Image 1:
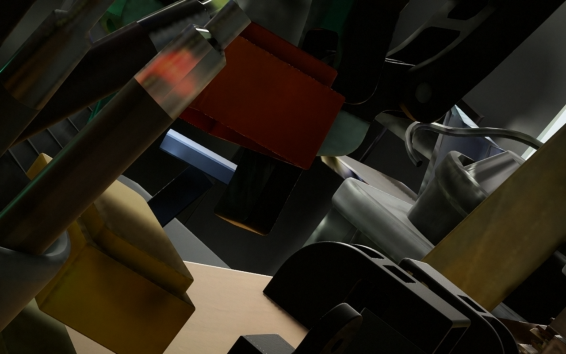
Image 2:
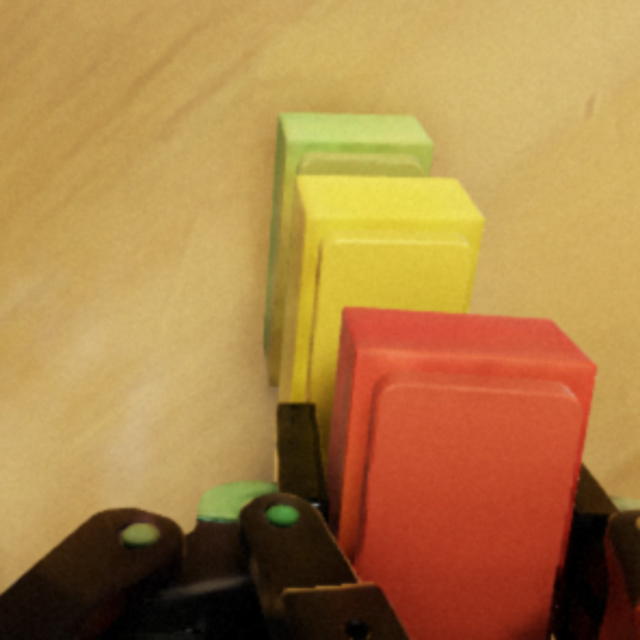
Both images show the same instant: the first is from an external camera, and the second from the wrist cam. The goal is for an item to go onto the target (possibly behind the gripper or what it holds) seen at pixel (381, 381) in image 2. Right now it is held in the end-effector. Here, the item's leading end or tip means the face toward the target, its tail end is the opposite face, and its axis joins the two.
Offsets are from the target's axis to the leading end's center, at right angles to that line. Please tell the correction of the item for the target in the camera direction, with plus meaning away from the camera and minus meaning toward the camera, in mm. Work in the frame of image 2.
-3.1 mm
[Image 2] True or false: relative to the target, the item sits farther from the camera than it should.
True
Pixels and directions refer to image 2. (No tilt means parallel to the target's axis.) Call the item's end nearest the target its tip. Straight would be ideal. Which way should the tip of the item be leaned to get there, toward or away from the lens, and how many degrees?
Toward the lens, 12.9°
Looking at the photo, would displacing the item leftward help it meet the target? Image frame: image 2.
Yes
